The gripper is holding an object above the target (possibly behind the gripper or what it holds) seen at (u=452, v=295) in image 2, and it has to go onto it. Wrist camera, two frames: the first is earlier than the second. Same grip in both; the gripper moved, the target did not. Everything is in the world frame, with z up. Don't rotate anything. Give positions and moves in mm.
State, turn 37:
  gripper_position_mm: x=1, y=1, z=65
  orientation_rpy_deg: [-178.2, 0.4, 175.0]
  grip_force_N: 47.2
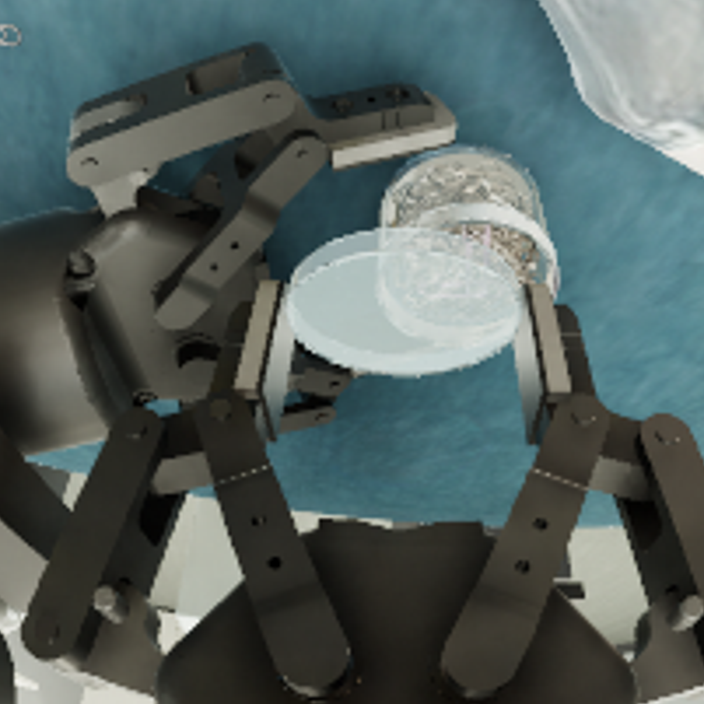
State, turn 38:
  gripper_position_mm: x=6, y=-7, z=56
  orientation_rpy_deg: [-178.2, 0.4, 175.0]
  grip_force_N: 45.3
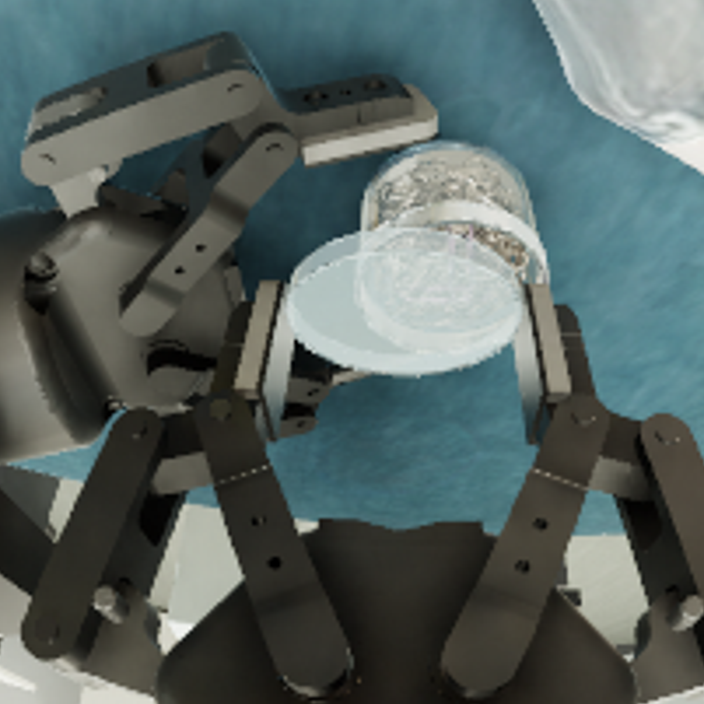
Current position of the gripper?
x=6, y=-7, z=56
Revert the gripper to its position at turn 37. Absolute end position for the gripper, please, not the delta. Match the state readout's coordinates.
x=1, y=1, z=65
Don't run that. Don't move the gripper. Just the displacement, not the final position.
x=0, y=0, z=0
